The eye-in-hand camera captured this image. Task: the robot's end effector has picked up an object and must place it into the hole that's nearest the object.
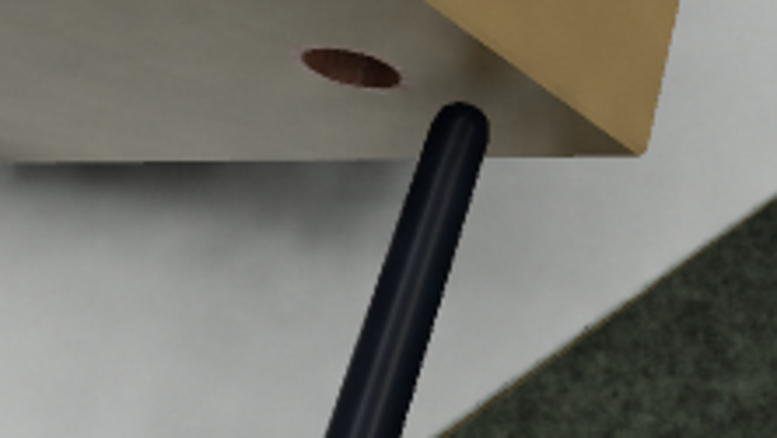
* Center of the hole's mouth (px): (351, 68)
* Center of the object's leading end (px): (468, 105)
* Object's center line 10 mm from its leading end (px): (426, 236)
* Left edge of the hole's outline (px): (301, 56)
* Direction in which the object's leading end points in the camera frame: [0.30, -0.95, 0.09]
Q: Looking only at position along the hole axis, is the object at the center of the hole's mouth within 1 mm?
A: Yes
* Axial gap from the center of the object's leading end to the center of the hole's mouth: 1 mm
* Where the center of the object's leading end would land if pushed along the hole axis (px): (470, 94)
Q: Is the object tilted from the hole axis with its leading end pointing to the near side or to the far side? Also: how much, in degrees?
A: 2° to the near side
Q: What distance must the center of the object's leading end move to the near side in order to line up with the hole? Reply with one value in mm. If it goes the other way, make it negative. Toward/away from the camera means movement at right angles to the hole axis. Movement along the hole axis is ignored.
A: 0
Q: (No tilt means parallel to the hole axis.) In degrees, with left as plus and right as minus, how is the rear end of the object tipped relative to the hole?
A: +5°
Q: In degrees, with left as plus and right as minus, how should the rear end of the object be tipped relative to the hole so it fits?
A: -5°
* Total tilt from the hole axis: 5°
